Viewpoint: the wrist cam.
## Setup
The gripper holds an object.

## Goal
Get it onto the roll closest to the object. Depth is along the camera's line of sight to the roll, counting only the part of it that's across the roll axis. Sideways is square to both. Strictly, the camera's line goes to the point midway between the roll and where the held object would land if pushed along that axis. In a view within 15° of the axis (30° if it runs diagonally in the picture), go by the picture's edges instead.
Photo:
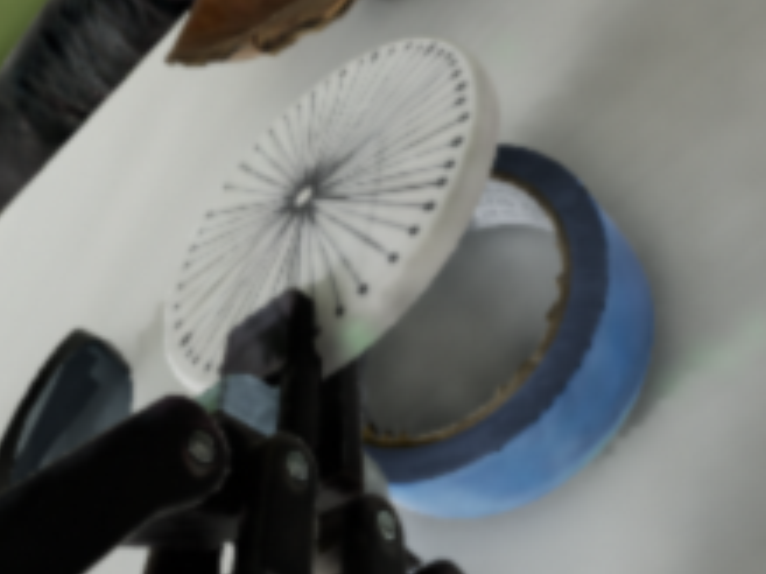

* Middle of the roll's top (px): (421,296)
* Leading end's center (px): (323,216)
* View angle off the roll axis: 46 degrees
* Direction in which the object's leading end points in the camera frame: [0.67, 0.56, 0.49]
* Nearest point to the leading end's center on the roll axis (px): (356,242)
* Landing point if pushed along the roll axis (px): (386,268)
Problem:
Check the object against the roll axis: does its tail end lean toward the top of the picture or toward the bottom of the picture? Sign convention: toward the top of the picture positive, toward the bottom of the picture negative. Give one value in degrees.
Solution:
1
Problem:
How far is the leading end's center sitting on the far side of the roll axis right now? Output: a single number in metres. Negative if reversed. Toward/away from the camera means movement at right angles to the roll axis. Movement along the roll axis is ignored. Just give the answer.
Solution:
0.0172
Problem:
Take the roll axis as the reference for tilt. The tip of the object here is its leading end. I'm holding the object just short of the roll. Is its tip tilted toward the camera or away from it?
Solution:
Toward the camera.
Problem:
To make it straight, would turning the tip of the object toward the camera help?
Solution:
No
